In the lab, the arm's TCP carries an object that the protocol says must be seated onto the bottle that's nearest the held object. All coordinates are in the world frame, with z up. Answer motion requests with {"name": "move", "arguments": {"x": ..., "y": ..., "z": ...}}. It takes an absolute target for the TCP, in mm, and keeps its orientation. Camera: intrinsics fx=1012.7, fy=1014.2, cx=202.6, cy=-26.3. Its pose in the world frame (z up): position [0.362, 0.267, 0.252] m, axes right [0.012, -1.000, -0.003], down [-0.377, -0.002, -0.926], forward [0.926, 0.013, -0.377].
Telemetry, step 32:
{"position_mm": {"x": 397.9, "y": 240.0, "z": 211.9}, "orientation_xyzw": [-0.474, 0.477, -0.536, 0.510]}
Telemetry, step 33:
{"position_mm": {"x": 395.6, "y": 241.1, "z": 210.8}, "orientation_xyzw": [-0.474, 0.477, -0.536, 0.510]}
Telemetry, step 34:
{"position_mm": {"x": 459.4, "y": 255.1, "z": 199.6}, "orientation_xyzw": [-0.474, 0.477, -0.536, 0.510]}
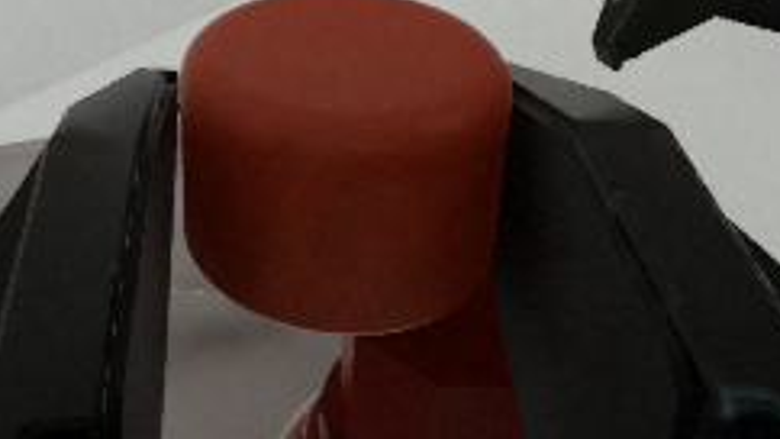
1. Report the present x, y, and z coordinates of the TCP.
{"x": 459.4, "y": 255.1, "z": 199.6}
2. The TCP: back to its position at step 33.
{"name": "move", "arguments": {"x": 395.6, "y": 241.1, "z": 210.8}}
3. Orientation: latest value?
[-0.474, 0.477, -0.536, 0.510]
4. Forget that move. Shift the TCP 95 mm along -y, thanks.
{"name": "move", "arguments": {"x": 459.4, "y": 160.1, "z": 199.6}}
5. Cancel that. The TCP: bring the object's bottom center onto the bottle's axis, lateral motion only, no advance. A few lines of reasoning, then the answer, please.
Now at {"x": 459.4, "y": 255.1, "z": 199.6}
Move by {"x": -0.1, "y": -13.7, "z": 0.0}
x: 459.4 - 0.1 = 459.3
y: 255.1 - 13.7 = 241.4
z: 199.6 + 0.0 = 199.6
Answer: {"name": "move", "arguments": {"x": 459.3, "y": 241.4, "z": 199.6}}
